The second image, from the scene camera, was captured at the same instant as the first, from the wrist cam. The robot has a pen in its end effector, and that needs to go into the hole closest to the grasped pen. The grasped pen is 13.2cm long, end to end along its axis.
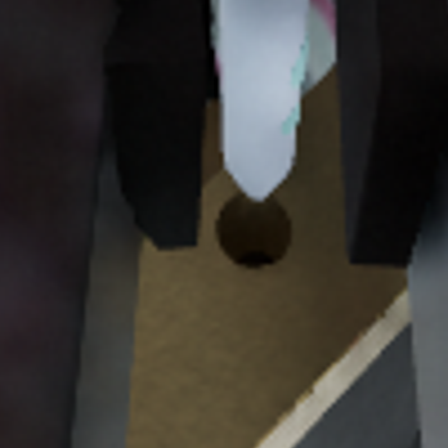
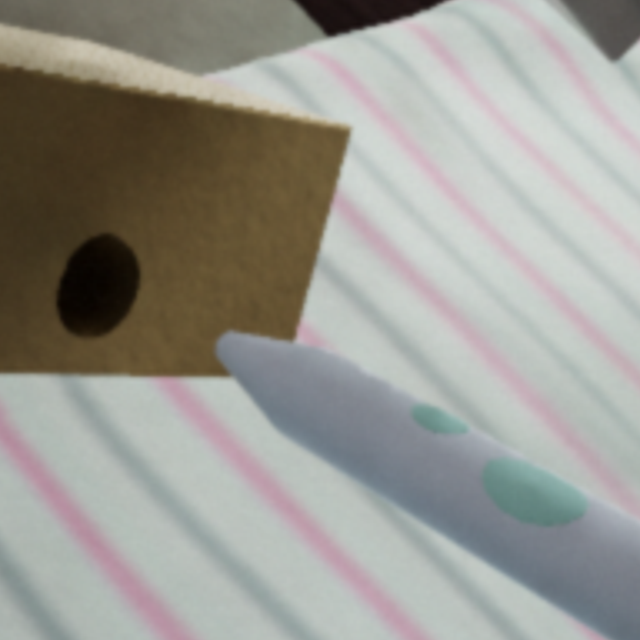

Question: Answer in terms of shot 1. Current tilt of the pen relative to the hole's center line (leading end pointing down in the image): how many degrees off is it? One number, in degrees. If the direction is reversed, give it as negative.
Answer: +4.7
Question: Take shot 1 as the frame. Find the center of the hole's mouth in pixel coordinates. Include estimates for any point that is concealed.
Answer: (254,229)
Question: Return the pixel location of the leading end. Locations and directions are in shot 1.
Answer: (256,188)
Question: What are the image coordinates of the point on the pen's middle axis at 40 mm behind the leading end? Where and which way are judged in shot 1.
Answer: (262,51)
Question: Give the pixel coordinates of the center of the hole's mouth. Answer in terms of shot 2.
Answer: (99,286)
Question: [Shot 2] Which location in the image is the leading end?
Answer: (227,346)
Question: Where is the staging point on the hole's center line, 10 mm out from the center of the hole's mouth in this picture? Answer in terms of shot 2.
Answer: (161,316)
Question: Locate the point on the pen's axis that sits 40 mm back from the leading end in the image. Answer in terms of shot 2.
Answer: (540,530)
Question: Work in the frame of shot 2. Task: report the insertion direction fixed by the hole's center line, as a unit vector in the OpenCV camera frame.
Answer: [-0.65, -0.29, 0.71]
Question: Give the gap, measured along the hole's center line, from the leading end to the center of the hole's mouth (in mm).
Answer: 20.2 mm
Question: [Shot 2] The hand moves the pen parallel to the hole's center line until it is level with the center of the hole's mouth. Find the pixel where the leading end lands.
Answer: (95,283)
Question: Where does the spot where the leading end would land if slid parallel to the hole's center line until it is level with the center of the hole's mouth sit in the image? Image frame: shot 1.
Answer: (258,228)
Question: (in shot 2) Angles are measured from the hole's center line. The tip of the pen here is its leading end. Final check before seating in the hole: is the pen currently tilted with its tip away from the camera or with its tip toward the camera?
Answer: It is tilted with its tip 3.5° away from the camera.
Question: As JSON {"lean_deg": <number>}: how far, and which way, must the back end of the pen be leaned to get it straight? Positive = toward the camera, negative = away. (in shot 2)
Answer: {"lean_deg": -3.5}
